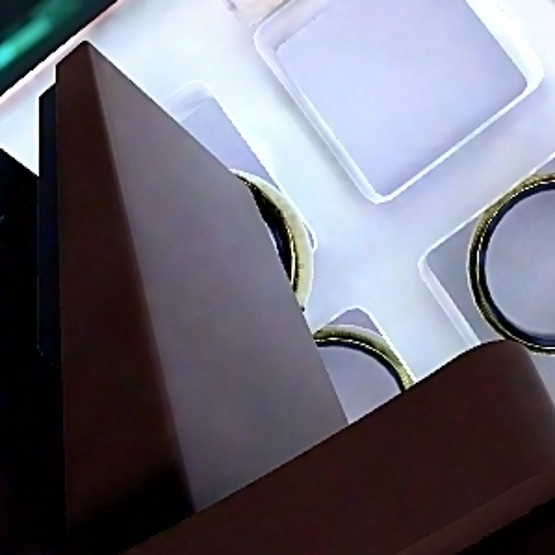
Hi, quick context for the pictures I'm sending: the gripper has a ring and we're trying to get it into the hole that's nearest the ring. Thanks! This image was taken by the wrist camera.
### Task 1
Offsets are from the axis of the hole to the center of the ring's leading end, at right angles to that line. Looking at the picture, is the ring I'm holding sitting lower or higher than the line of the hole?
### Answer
lower
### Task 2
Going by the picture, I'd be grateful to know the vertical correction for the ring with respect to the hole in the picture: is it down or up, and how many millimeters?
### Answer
Up, 5.2 mm
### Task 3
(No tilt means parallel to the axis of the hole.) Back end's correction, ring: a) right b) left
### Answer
a
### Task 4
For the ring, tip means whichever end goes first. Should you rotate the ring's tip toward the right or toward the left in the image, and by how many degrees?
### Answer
Toward the left, 7°
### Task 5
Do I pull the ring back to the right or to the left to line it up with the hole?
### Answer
left
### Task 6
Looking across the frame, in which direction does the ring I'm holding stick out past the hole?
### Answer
To the right.
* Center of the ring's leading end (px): [220, 265]
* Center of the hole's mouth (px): [176, 221]
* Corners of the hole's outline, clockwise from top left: [42, 197], [199, 75], [321, 246], [152, 364]
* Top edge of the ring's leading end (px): [220, 168]
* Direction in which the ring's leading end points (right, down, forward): [0.46, 0.07, 0.89]
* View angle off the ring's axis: 21 deg
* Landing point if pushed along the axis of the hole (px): [233, 261]
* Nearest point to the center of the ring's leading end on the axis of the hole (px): [159, 222]
